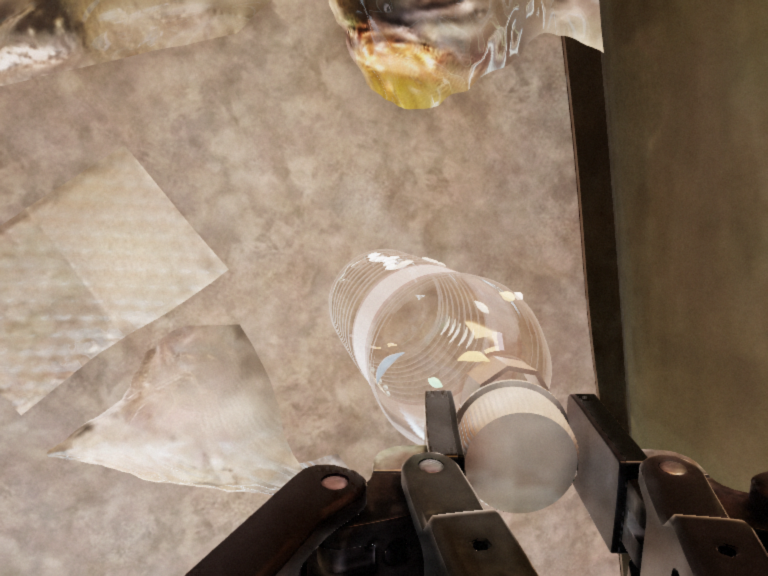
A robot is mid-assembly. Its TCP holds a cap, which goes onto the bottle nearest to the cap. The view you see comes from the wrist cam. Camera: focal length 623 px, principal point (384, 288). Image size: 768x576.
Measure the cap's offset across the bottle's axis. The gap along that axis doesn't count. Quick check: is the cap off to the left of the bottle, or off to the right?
It's off to the left.
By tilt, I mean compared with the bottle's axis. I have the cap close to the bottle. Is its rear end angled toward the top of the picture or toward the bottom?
Bottom
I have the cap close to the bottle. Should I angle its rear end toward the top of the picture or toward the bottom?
Top
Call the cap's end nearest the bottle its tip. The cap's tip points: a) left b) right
b
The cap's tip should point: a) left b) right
a
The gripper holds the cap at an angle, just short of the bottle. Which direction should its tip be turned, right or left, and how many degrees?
Left, 13 degrees
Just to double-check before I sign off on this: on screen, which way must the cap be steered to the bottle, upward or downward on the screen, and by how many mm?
Upward, 3 mm
